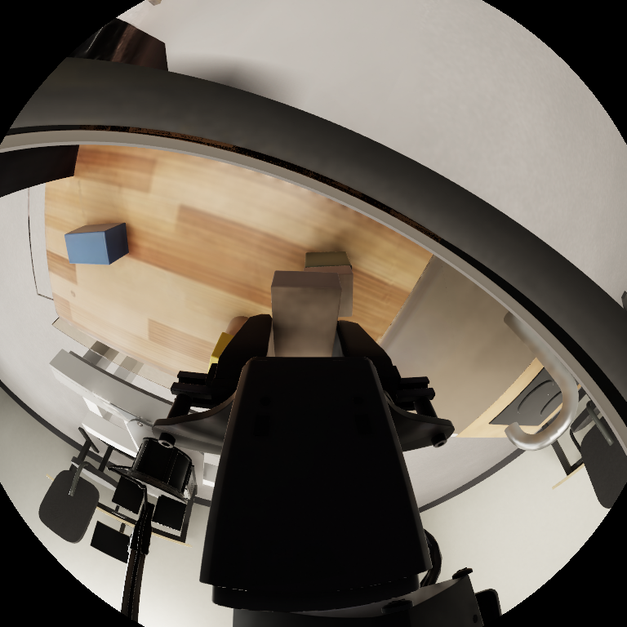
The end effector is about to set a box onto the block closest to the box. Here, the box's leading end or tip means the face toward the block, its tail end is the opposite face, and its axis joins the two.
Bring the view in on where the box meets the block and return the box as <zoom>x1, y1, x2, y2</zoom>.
<zoom>220, 230, 380, 390</zoom>
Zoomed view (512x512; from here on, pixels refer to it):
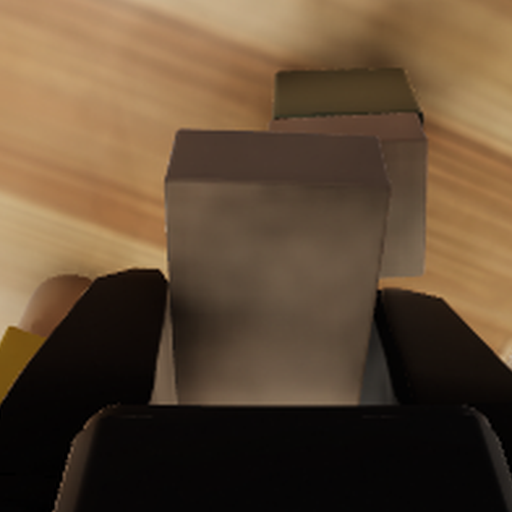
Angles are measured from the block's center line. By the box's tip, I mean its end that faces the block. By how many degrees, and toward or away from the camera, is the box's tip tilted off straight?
5 degrees, toward the camera.
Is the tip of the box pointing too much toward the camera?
Yes
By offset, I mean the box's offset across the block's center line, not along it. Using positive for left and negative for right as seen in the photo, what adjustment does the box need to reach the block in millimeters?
-14.5 mm
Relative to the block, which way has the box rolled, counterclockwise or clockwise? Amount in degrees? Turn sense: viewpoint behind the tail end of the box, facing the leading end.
Clockwise, 6 deg
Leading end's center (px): [270, 297]
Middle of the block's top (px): [350, 215]
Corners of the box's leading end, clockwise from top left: [175, 126], [379, 134], [341, 424], [187, 420]
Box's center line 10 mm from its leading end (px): [269, 339]
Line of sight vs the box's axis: 39 deg
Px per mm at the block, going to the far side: 4.7
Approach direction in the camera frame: [-0.01, -0.53, 0.85]
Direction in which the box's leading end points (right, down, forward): [-0.03, -0.59, 0.80]
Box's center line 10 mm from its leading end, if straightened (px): [268, 334]
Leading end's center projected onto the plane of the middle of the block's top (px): [272, 221]
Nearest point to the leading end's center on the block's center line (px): [360, 290]
